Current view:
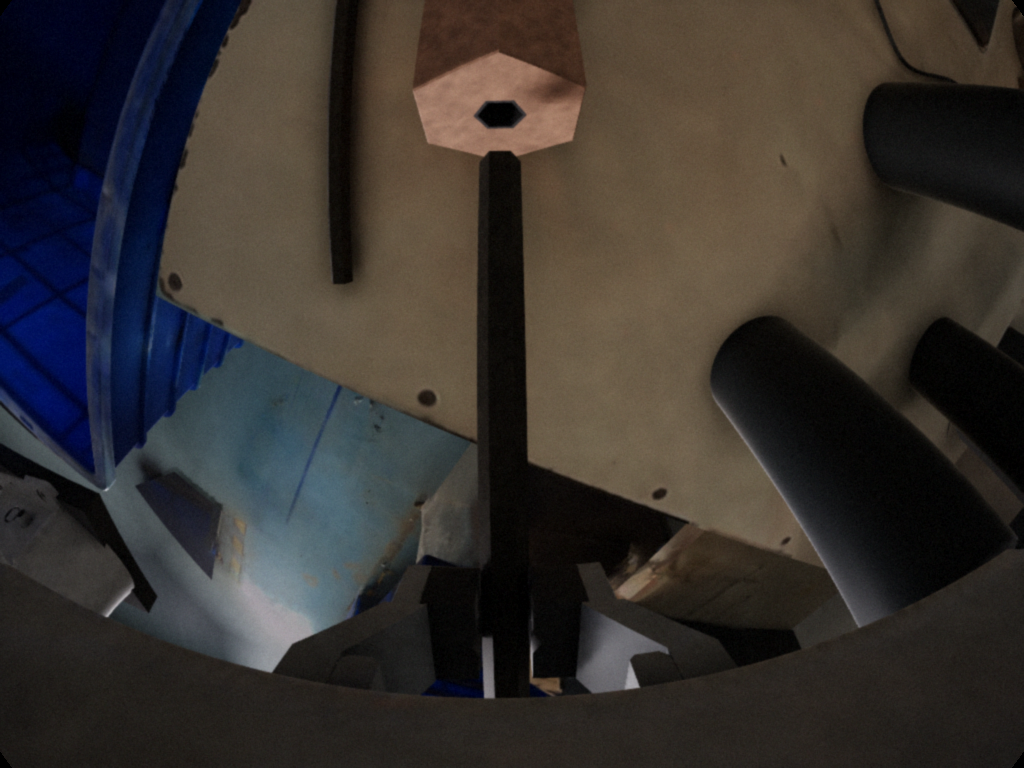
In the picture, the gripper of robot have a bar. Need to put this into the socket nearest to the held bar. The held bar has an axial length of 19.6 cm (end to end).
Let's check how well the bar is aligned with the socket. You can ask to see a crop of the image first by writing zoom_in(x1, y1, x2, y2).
zoom_in(380, 70, 650, 340)
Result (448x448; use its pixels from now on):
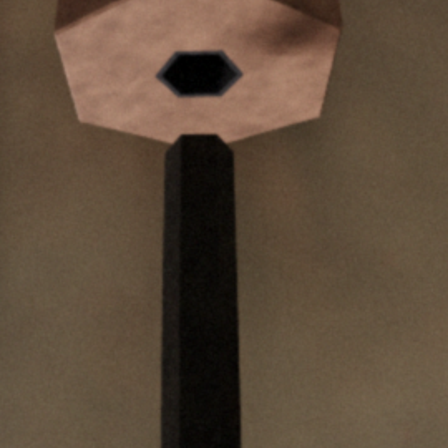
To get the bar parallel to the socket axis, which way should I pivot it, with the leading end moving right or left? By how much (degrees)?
1 deg left
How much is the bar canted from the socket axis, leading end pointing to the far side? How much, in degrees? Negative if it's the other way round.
5
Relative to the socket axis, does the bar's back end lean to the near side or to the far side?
Near side
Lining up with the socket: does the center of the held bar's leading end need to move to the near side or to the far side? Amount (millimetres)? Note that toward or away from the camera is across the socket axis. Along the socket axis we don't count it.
0.0 mm
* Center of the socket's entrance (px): [199, 74]
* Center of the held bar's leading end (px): [199, 152]
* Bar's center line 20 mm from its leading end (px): [199, 265]
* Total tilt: 5 deg
